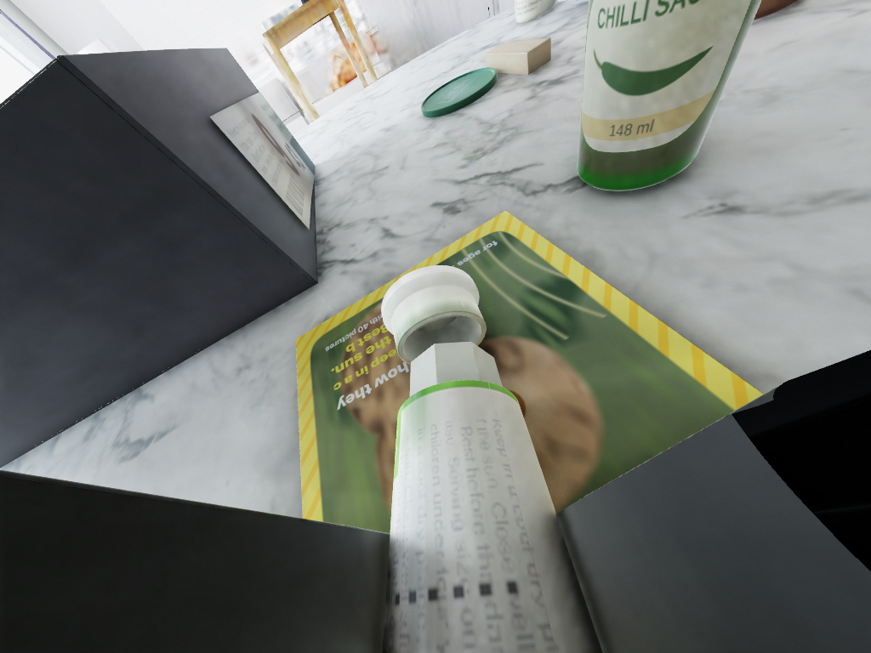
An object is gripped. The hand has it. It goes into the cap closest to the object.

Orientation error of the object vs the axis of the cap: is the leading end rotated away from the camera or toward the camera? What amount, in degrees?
13° away

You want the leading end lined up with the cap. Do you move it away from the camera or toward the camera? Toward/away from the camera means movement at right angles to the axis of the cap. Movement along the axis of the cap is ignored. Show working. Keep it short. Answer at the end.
Leading end at [452, 370], cap at [443, 342]
Gap along the axis ≈ 11.3 mm
Pushed straight in, it lands at [441, 338]
Its miss has a component of 4.3 px toward the camera
Scale that way ≈ 1.76 px/mm
Offset = 4.3 / 1.76 = 2.4 mm
=> away

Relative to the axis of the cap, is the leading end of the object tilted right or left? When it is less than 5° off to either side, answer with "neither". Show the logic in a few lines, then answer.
Leading end at [452, 370]
30 mm back along its center line: [468, 494]
If it were straight, that would be at [494, 495]
The difference has a component of 23.5 px left
At about 5.01 px/mm, that's 23.5 / 5.01 = 4.7 mm
Its tail end leans asin(4.7 / 30) = 9° that way, so its leading end points right
=> right
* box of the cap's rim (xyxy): [403, 315, 480, 364]
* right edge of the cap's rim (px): [481, 329]
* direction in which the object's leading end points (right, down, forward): [-0.05, -0.66, 0.75]
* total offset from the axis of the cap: 2.5 mm
